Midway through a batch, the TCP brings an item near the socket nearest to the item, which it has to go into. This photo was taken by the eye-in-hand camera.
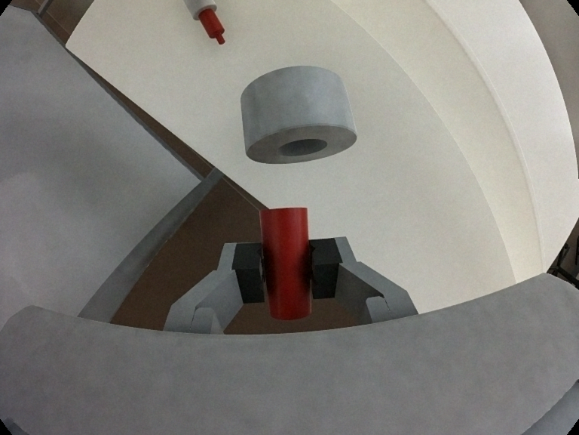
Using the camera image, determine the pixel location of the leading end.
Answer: (283, 209)

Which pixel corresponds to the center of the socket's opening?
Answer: (302, 148)

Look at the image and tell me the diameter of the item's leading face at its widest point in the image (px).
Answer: 48 px

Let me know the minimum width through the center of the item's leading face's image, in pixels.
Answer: 4 px

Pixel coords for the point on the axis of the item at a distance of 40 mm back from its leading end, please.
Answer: (290, 308)

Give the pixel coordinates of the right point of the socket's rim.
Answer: (327, 145)

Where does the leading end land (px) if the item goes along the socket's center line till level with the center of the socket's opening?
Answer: (275, 151)

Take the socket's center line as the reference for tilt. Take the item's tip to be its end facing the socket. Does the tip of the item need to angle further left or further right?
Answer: Further left

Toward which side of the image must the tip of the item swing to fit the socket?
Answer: Left

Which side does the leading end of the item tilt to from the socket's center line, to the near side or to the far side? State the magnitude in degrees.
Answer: Far side, 0.3 degrees

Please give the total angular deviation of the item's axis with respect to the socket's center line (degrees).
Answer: 4.3 degrees
